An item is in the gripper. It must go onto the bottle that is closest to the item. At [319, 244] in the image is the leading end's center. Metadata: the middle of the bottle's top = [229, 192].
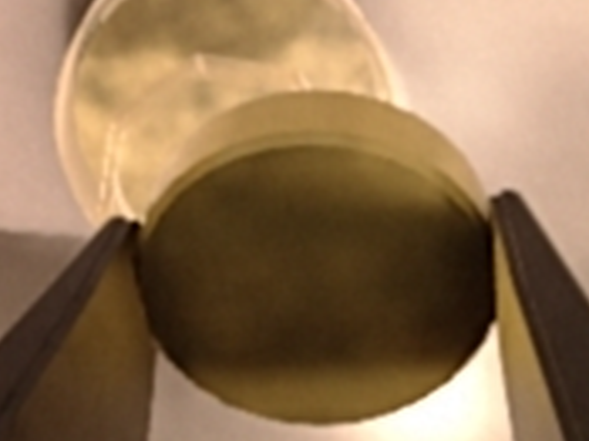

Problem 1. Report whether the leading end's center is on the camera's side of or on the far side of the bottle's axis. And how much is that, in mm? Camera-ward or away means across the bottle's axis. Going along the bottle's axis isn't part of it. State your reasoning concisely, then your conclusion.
Leading end at [319, 244], bottle at [229, 192]
Gap along the axis ≈ 12.0 mm
Pushed straight on, it lands at [309, 201]
Its miss has a component of 18.8 px away from the camera
Scale that way ≈ 7.8 px/mm
Offset = 18.8 / 7.8 = 2.4 mm
So: Far side, 2.4 mm
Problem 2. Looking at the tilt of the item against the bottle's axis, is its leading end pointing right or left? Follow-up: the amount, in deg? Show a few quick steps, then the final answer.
Leading end at [319, 244]
10 mm back along its center line: [315, 298]
If it were straight, that would be at [329, 287]
The difference has a component of 15.1 px left
At about 10.24 px/mm, that's 15.1 / 10.24 = 1.5 mm
Its rear end leans asin(1.5 / 10) = 9° that way, so its leading end points right
So: Right, 9°
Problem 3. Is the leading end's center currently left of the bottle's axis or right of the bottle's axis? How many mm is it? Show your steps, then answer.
Leading end at [319, 244], bottle at [229, 192]
Gap along the axis ≈ 12.0 mm
Pushed straight on, it lands at [309, 201]
Its miss has a component of 78.8 px right
Scale that way ≈ 8.59 px/mm
Offset = 78.8 / 8.59 = 9.2 mm
So: Right, 9.2 mm
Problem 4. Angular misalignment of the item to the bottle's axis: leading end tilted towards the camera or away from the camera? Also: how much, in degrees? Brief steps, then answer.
Leading end at [319, 244]
10 mm back along its center line: [315, 298]
If it were straight, that would be at [329, 287]
The difference has a component of 10.6 px away from the camera
At about 8.77 px/mm, that's 10.6 / 8.77 = 1.2 mm
Its rear end leans asin(1.2 / 10) = 7° that way, so its leading end points towards the camera
So: Towards, 7°
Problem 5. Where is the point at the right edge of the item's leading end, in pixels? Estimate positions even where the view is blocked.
[493, 230]
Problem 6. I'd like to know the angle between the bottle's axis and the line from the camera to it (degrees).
22°
